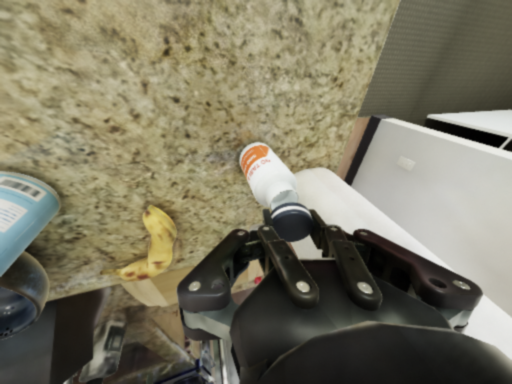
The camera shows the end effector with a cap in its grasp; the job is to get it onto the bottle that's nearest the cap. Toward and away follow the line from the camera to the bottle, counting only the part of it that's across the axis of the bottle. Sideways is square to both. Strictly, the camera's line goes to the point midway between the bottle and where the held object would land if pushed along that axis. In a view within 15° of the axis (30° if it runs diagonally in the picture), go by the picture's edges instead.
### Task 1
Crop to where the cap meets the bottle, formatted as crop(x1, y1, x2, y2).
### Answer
crop(250, 160, 350, 260)
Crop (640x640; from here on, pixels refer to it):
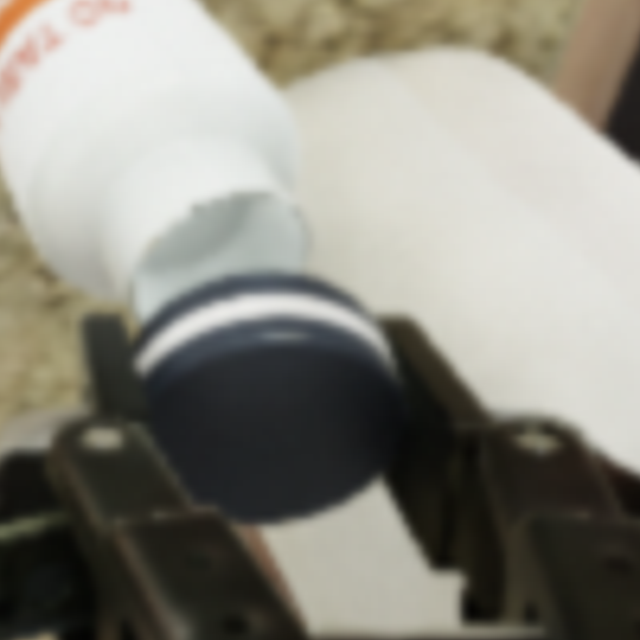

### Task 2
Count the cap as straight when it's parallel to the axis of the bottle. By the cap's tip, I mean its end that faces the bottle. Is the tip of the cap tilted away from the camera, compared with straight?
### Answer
Yes

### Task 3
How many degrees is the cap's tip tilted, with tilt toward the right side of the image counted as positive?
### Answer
14°

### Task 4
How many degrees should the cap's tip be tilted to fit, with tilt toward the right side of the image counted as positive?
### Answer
-14°
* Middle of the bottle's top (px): (220, 271)
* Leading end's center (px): (252, 369)
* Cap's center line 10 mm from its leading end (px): (263, 418)
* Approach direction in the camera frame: [-0.29, -0.59, 0.76]
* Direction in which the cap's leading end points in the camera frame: [0.00, -0.59, 0.81]
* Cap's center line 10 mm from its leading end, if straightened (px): (282, 417)
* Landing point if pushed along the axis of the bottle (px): (210, 302)
